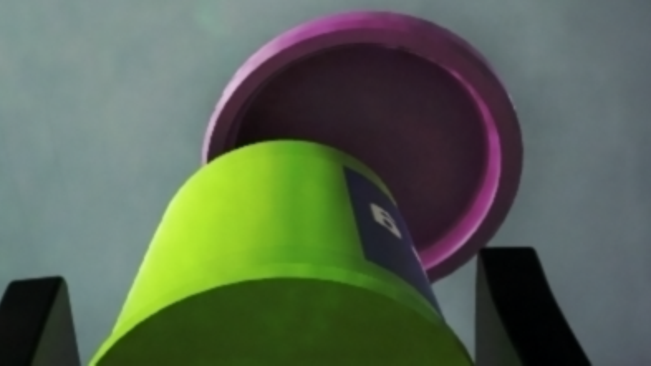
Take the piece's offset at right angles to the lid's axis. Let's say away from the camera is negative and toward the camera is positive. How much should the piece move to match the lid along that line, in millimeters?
+9.6 mm
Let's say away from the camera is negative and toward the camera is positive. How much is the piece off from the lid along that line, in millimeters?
-9.6 mm
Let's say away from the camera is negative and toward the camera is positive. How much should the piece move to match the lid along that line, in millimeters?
+9.6 mm
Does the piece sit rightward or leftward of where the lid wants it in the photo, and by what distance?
Leftward, 10.9 mm
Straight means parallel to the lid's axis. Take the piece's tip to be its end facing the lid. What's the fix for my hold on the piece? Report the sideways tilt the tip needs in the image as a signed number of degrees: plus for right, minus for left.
6°
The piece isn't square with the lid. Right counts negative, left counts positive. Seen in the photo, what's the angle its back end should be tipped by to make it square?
6°
